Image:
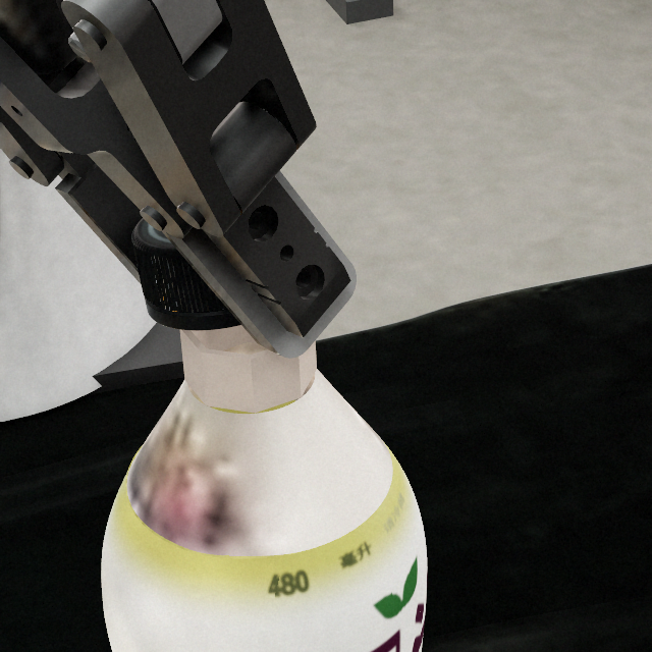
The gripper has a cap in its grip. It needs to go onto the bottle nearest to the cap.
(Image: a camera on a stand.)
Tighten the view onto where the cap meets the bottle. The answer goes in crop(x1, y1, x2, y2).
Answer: crop(70, 190, 330, 450)
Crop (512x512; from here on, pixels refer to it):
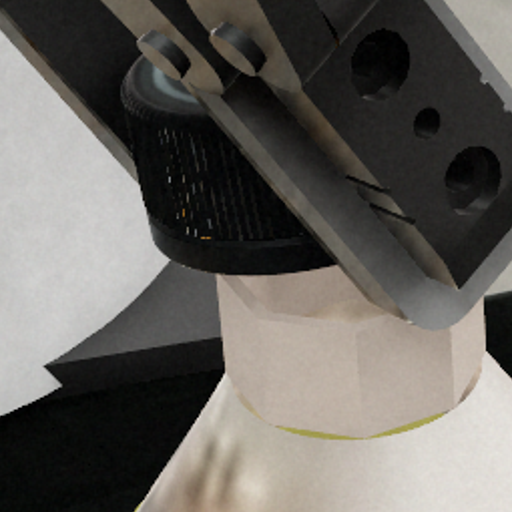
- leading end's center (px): [311, 202]
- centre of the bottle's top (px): [347, 258]
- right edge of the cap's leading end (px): [471, 171]
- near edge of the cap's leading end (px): [313, 271]
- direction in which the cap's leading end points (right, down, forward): [0.17, 0.89, 0.43]
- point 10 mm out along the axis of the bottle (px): [340, 171]
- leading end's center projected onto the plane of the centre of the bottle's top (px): [315, 255]
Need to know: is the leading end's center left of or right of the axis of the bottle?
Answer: left
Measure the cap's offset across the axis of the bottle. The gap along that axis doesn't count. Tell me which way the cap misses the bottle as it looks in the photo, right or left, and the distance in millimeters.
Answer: Left, 3.1 millimeters
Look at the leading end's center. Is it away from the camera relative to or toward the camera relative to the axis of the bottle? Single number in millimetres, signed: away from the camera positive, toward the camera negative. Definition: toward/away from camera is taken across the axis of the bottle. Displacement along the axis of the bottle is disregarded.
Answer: 0.9
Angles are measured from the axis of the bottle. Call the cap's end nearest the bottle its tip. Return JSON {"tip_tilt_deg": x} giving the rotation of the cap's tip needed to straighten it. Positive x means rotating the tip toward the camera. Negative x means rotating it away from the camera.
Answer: {"tip_tilt_deg": -8}
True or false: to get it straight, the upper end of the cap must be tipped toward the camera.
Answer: True
